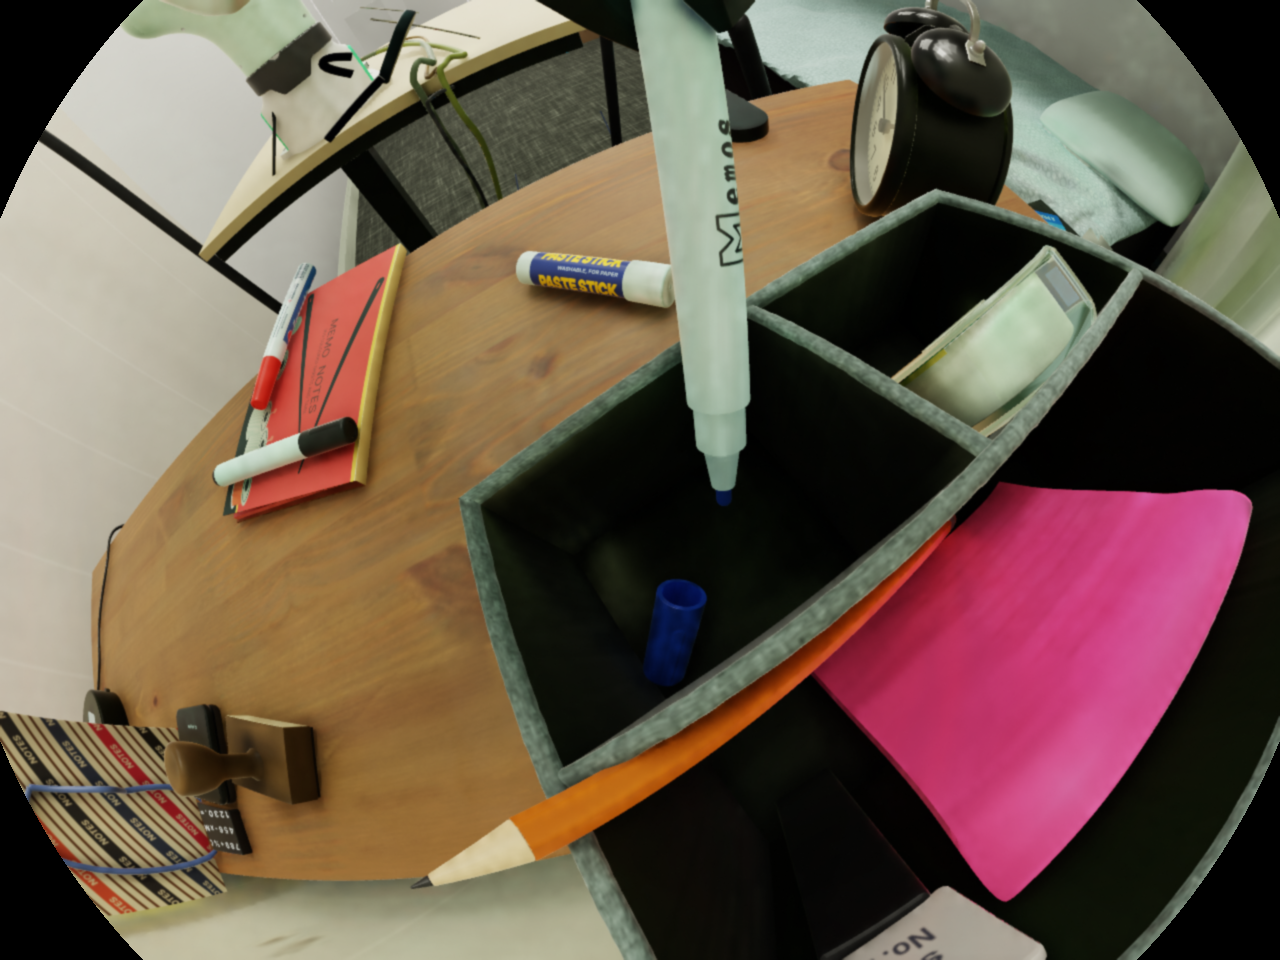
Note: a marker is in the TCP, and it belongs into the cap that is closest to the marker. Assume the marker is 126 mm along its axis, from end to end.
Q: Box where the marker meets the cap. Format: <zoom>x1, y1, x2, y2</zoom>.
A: <zoom>550, 370, 860, 680</zoom>
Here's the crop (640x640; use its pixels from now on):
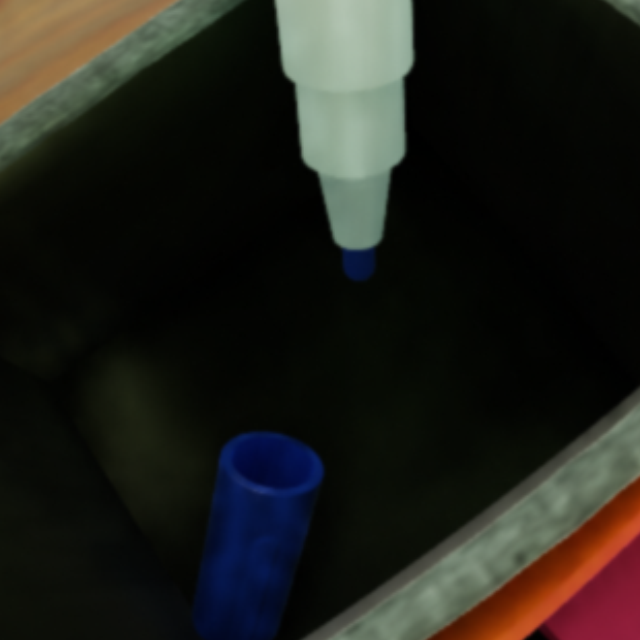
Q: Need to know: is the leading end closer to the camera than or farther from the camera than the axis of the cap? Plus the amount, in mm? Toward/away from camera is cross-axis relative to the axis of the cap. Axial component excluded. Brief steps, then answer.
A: Leading end at [359, 274], cap at [272, 462]
Gap along the axis ≈ 32.9 mm
Pushed straight in, it lands at [308, 479]
Its miss has a component of 9.3 px closer to the camera
Scale that way ≈ 4.15 px/mm
Offset = 9.3 / 4.15 = 2.2 mm
Answer: 2.2 mm closer
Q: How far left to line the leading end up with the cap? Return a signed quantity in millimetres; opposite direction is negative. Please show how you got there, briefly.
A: Leading end at [359, 274], cap at [272, 462]
Gap along the axis ≈ 32.9 mm
Pushed straight in, it lands at [308, 479]
Its miss has a component of 39.2 px right
Scale that way ≈ 7.0 px/mm
Offset = 39.2 / 7.0 = 5.6 mm
Answer: 5.6
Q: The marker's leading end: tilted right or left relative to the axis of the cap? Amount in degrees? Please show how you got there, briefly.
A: Leading end at [359, 274]
30 mm back along its center line: [348, 55]
If it were straight, that would be at [410, 42]
The difference has a component of 58.0 px left
At about 8.89 px/mm, that's 58.0 / 8.89 = 6.5 mm
Its rear end leans asin(6.5 / 30) = 13° that way, so its leading end points right
Answer: 13° right
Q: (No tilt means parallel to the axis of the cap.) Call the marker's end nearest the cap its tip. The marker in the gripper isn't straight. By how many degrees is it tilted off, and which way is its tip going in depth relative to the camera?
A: 14°, tip away from the camera
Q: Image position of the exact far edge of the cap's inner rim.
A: [279, 438]
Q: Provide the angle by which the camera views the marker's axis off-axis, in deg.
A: 53
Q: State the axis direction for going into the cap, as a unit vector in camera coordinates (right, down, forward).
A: [-0.13, 0.91, 0.40]
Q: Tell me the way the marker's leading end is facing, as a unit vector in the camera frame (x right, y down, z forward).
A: [0.14, 0.82, 0.55]
